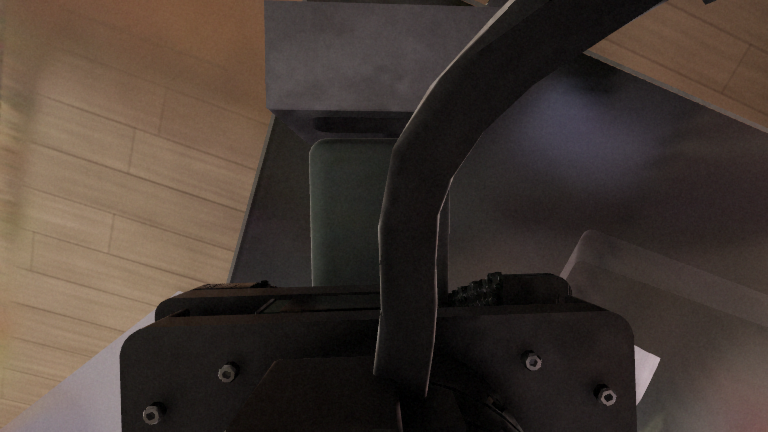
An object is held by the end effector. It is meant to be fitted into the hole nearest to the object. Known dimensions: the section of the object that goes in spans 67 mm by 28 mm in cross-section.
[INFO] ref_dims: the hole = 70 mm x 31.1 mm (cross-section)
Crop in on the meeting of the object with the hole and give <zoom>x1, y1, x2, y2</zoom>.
<zoom>200, 0, 510, 310</zoom>
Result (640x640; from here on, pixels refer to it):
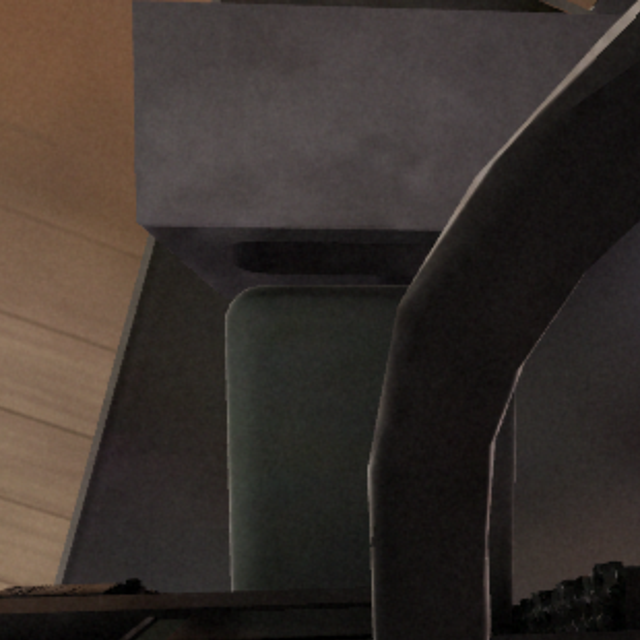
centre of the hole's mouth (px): (375, 261)
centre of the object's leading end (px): (371, 289)
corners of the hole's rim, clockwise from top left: (214, 240), (538, 245), (503, 277), (241, 273)
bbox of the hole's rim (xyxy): [214, 240, 538, 277]
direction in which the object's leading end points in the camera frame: [0.00, -1.00, -0.08]
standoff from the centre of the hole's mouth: 7.3 mm
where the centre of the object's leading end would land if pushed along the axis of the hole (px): (371, 258)
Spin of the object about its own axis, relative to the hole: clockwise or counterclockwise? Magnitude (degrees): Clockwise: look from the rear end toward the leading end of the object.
counterclockwise, 0.7 degrees
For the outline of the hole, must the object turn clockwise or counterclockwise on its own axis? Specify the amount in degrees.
clockwise, 0.7 degrees
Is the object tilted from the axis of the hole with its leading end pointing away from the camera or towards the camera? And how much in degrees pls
towards, 1.2 degrees
